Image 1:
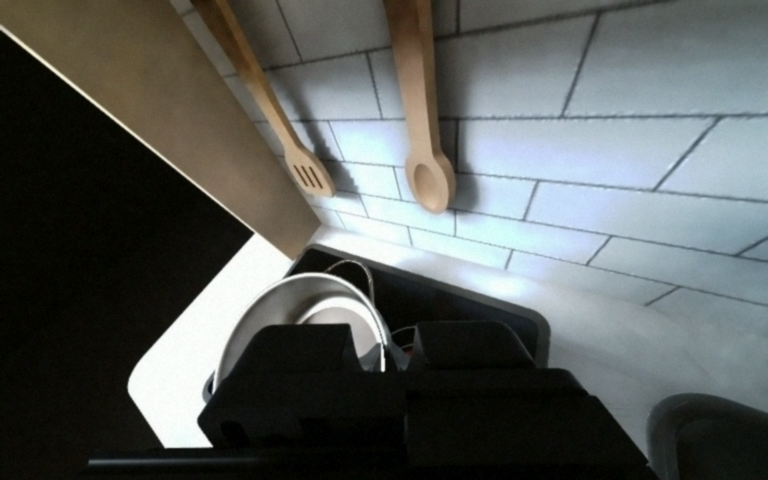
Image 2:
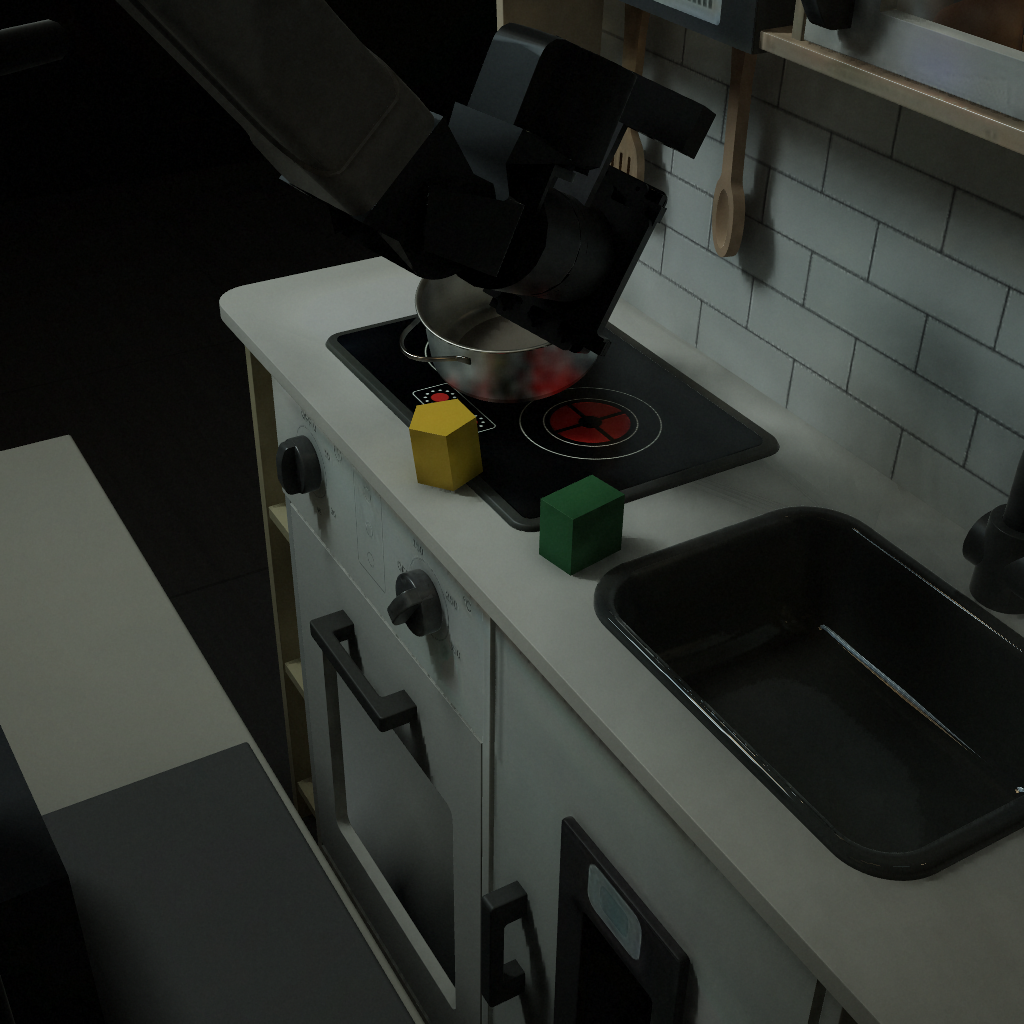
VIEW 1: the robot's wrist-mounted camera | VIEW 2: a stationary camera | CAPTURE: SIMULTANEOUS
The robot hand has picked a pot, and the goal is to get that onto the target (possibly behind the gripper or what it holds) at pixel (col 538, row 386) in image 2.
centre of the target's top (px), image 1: (357, 358)
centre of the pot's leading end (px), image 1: (330, 358)
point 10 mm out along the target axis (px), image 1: (353, 356)
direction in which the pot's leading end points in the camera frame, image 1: [0.21, 0.39, 0.90]
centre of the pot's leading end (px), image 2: (516, 353)
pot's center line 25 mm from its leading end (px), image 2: (513, 323)
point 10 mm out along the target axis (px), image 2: (538, 372)
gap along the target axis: 21 mm
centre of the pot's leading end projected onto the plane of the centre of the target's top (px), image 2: (516, 381)
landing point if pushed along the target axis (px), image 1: (340, 362)

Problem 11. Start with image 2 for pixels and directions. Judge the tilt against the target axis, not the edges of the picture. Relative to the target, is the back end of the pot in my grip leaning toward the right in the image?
No

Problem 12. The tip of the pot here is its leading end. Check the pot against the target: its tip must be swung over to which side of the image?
Left

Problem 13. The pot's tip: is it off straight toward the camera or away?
Away, by 12°.

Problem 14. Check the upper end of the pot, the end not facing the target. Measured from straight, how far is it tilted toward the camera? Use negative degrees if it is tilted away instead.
12°

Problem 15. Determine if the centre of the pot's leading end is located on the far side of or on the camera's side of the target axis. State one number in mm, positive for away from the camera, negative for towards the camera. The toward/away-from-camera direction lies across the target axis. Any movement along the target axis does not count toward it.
6

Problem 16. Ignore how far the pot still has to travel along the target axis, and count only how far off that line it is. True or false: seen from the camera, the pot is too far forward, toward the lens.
False

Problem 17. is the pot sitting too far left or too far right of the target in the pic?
too far left

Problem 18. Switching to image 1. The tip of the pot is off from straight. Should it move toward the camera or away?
toward

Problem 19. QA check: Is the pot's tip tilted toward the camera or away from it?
The tip is tilted 7° away from the camera.
